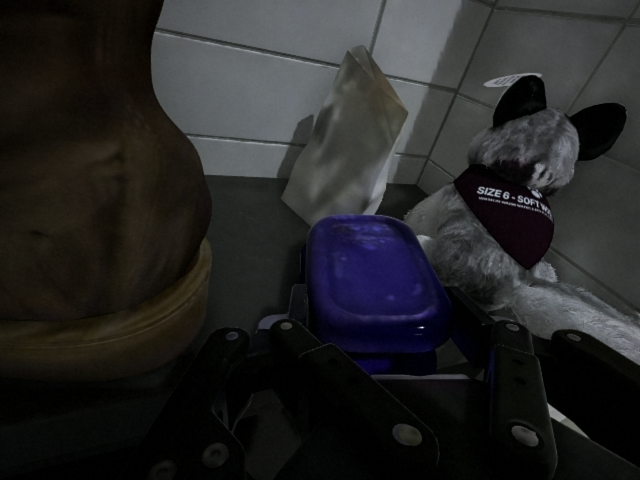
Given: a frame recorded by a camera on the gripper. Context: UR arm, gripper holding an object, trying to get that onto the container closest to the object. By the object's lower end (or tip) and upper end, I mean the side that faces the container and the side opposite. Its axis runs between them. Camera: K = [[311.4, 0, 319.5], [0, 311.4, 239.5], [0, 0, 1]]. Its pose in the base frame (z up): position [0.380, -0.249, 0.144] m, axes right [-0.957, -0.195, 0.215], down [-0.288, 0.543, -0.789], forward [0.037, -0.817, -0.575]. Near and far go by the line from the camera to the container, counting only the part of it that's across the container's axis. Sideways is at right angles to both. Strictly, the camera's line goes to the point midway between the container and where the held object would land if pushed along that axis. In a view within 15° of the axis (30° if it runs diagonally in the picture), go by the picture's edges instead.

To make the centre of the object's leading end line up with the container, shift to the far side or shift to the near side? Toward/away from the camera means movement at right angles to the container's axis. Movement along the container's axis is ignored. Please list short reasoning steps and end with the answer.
Lower end at [368, 272], container at [360, 295]
Gap along the axis ≈ 14.8 mm
Pushed straight on, it lands at [360, 290]
Its miss has a component of 5.2 px to the far side
Scale that way ≈ 1.13 px/mm
Offset = 5.2 / 1.13 = 4.6 mm
So: near side
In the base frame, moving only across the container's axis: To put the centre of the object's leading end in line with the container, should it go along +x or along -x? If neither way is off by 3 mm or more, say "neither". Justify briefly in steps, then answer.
Move right ≈ 1.2 mm, along [-0.98, 0.18, 0.00]
Move to the far side ≈ -4.6 mm, along [-0.18, -0.98, 0.00]
x: 1.2 × -0.98 + -4.6 × -0.18 = -0.3 mm
So: neither
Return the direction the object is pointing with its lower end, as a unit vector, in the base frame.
[-0.20, 0.02, -0.98]
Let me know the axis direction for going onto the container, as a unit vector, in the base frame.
[0.00, 0.00, -1.00]
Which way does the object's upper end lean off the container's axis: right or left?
left
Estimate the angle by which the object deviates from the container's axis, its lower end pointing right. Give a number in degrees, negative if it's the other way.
12
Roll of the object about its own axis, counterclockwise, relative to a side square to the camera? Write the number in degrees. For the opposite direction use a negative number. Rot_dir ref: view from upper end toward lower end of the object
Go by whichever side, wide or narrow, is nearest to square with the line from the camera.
13
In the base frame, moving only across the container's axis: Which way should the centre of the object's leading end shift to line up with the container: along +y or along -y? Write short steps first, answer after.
Move right ≈ 1.2 mm, along [-0.98, 0.18, 0.00]
Move to the far side ≈ -4.6 mm, along [-0.18, -0.98, 0.00]
y: 1.2 × 0.18 + -4.6 × -0.98 = 4.7 mm
So: +y
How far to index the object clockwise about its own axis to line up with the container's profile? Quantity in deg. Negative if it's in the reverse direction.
-1
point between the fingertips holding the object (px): [371, 295]
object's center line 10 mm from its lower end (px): [370, 258]
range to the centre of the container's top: 18.8 cm
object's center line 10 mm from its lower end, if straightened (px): [373, 259]
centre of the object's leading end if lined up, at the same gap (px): [368, 277]
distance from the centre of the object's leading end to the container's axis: 4.8 mm
